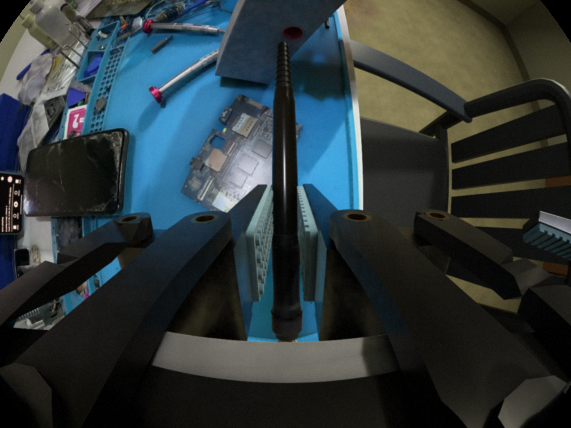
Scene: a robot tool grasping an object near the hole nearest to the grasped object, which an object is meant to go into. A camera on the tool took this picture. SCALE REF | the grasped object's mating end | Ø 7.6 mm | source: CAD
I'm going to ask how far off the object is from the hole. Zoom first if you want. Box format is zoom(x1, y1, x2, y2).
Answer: zoom(250, 0, 350, 100)
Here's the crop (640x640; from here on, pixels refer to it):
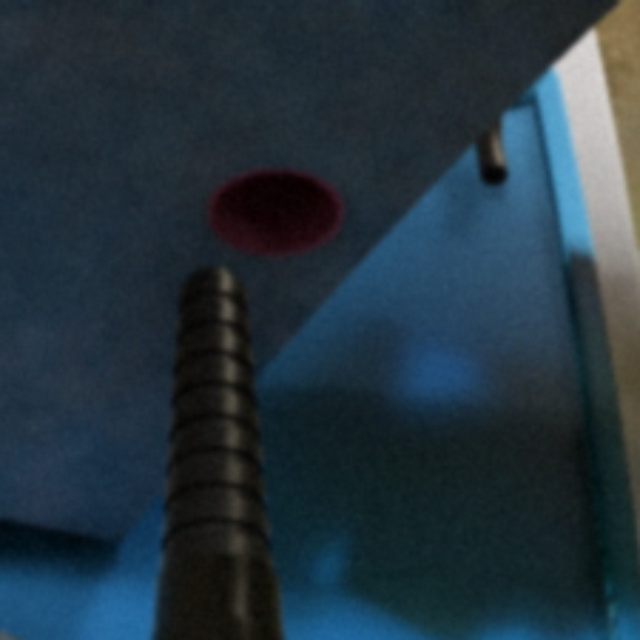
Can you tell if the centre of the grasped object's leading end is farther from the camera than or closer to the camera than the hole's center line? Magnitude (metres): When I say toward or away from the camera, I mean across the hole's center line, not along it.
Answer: farther, 0.0037 m
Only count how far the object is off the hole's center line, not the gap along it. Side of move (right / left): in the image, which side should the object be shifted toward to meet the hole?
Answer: Right
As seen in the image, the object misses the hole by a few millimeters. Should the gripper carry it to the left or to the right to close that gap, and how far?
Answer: To the right, 6.1 mm
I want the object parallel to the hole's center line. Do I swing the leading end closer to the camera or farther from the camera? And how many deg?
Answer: farther, 1°
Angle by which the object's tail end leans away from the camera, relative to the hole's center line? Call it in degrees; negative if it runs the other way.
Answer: 1
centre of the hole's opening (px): (275, 213)
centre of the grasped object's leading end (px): (212, 282)
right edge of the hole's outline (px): (338, 214)
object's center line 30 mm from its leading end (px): (215, 526)
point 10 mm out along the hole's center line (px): (277, 283)
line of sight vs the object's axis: 48°
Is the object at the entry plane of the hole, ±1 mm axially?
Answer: no
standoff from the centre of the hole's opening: 0.0064 m
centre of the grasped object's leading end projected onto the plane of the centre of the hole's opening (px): (212, 238)
